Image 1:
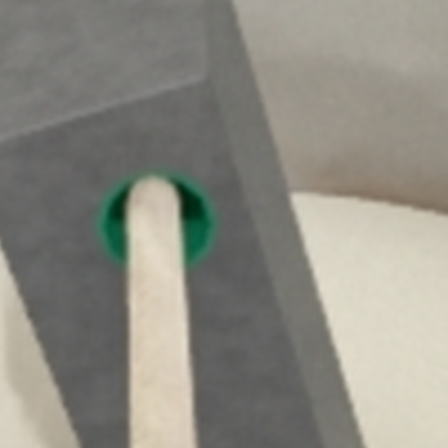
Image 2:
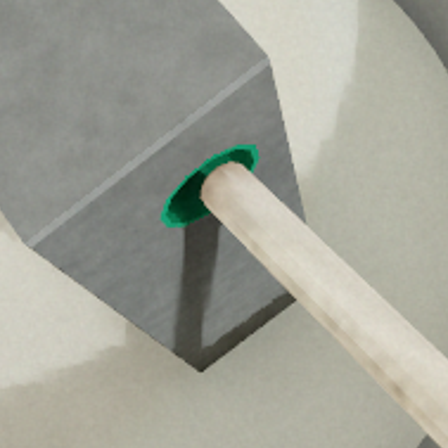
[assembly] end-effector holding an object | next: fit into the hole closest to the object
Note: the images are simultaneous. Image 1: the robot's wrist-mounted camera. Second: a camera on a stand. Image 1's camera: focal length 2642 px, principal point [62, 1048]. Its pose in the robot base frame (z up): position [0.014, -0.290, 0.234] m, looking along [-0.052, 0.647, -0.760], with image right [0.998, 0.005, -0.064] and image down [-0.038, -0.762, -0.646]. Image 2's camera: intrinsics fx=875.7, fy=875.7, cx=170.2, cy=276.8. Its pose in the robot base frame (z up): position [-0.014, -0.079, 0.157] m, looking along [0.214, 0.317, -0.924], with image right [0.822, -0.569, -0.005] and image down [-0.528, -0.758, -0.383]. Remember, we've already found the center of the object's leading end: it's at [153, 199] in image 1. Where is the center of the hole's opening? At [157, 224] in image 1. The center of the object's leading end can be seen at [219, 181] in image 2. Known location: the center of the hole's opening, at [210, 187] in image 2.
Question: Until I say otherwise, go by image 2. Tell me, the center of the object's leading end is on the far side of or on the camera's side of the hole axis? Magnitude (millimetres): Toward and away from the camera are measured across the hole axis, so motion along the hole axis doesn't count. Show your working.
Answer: Image 2: leading end at [219, 181], hole at [210, 187]
Image 1: leading end at [153, 199], hole at [157, 224]
Let g be the gap along the axis, d the offset away from image 2's camera, and s the offset to the right in image 2
s ≈ 1.1 mm
In image 2 it looks 0.1 mm out along the axis: 0.93 g + 0.37 d = 0.1
In image 1 it looks -2.5 mm out along the axis: 0.54 g + 0.79 d - 0.29 s = -2.5
Solving: g = 1.7 mm, d = -3.9 mm
=> Camera's side, 3.9 mm

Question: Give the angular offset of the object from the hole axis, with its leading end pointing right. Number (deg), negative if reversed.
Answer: -5

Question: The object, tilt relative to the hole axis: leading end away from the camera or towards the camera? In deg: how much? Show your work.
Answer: If it were straight, the object would be seen about 69° from end-on
It's seen about 55° from end-on
Its back end leans 69 - 55 = 14° towards the camera, so its leading end points away from the camera
=> Away, 14°
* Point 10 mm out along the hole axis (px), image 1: [158, 280]
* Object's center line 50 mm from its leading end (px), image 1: [157, 375]
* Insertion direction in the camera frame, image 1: [0.00, -0.76, 0.65]
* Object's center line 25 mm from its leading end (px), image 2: [401, 361]
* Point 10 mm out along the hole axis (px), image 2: [271, 262]
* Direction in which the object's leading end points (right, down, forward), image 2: [-0.55, -0.63, 0.54]
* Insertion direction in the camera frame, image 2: [-0.57, -0.76, 0.32]
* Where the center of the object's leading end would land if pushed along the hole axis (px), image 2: [209, 169]
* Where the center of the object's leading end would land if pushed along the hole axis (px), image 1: [152, 191]

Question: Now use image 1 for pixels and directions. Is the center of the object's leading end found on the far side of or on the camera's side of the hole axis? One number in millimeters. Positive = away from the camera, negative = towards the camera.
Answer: -4.0

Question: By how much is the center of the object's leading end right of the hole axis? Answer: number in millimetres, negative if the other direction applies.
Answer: -0.3

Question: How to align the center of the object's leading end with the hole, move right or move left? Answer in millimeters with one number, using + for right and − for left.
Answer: 0.3
